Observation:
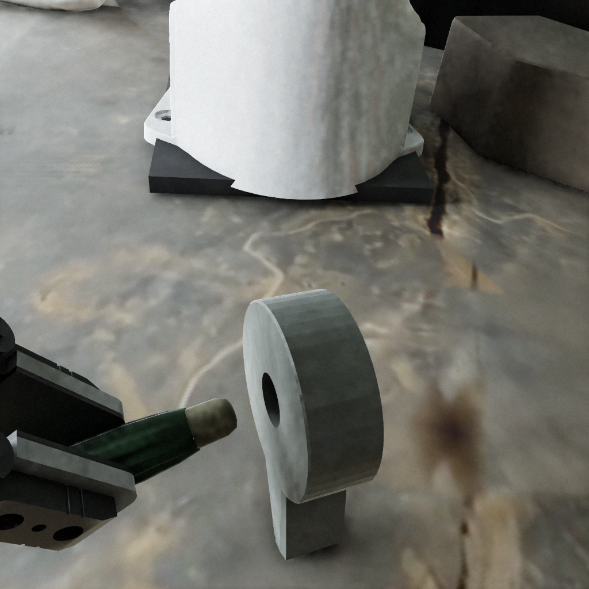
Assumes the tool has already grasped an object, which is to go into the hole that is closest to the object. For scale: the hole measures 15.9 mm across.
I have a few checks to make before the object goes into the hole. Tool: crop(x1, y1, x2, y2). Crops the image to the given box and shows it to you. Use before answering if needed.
crop(90, 260, 360, 530)
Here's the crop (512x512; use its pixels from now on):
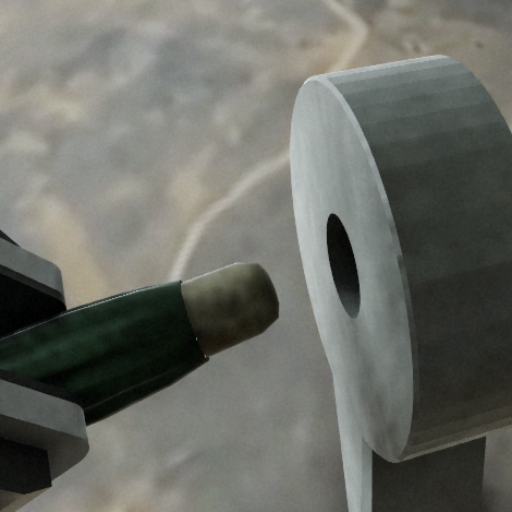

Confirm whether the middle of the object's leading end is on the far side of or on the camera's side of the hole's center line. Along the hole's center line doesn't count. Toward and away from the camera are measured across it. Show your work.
Leading end at (274, 287), hole at (342, 265)
Gap along the axis ≈ 10.4 mm
Pushed straight in, it lands at (341, 272)
Its miss has a component of 2.7 px away from the camera
Scale that way ≈ 1.6 px/mm
Offset = 2.7 / 1.6 = 1.7 mm
So: far side

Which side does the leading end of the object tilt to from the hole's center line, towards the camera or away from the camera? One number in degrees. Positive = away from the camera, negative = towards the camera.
-12

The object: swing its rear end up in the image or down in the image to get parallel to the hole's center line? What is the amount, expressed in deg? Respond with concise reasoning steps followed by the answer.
Leading end at (274, 287)
30 mm back along its center line: (78, 366)
If it were straight, that would be at (65, 336)
The difference has a component of 33.1 px down in the image
At about 7.23 px/mm, that's 33.1 / 7.23 = 4.6 mm
Its rear end leans asin(4.6 / 30) = 9° that way, so its leading end points up in the image
So: up, 9°
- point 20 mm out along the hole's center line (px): (210, 296)
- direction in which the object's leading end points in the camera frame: [0.93, -0.35, 0.14]
